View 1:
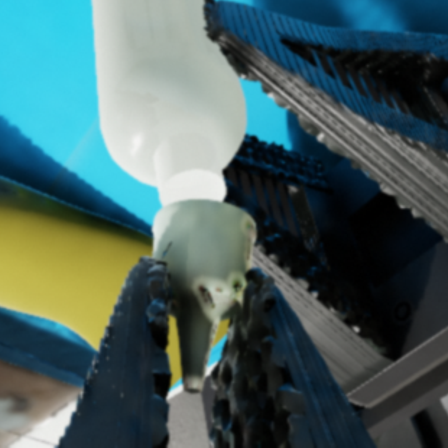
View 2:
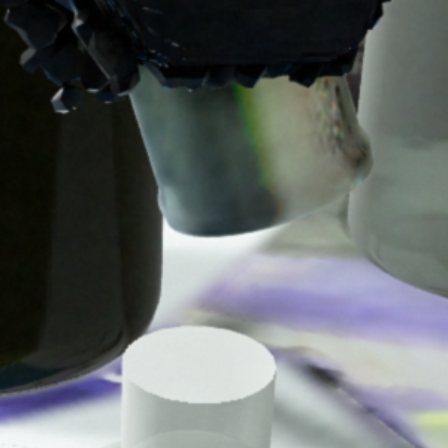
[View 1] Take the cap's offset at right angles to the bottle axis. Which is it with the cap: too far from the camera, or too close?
Too close to the camera, 5.3 mm.
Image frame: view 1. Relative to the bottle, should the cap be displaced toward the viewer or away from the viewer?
Away from the viewer
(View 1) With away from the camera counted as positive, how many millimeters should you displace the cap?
5.3 mm
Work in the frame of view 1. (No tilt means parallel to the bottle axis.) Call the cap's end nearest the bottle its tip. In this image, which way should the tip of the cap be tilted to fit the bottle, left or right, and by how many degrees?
Left, 14.4 degrees
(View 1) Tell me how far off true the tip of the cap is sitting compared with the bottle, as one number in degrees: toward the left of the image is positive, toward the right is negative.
-14.4°
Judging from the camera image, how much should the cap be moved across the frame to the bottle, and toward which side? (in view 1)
0.8 mm toward the left
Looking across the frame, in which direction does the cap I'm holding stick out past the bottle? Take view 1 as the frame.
To the right.
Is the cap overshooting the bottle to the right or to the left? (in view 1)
right
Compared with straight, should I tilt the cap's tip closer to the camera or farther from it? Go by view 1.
Farther from the camera.
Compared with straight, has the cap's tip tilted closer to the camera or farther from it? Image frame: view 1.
Closer to the camera.
